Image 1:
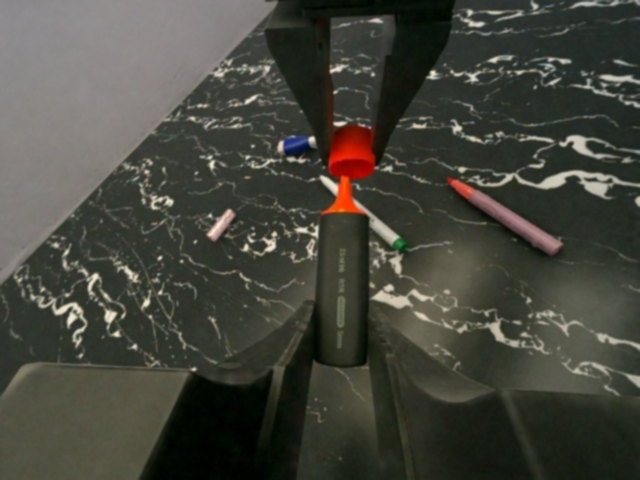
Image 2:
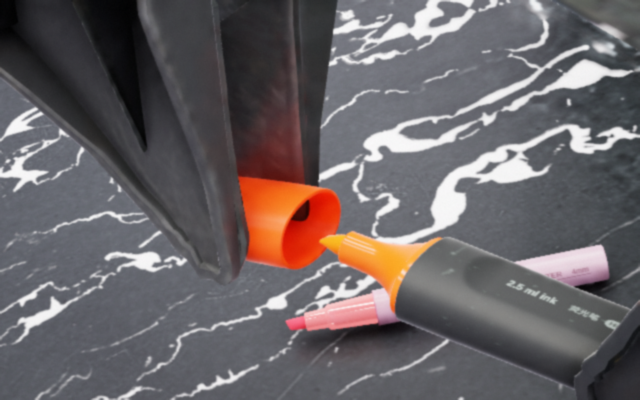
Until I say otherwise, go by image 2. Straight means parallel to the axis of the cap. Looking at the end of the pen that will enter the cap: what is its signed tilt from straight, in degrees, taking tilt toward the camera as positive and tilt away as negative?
5.8°

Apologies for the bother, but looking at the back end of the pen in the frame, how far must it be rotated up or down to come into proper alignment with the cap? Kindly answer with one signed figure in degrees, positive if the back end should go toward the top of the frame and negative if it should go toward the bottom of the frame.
+10.4°

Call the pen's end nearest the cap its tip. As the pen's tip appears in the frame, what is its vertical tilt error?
Tip tilted up

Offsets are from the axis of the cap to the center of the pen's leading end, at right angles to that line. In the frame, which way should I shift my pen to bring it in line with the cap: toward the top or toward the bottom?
top

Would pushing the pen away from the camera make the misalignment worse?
No

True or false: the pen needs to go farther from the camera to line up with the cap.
True

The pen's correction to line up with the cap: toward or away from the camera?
Away
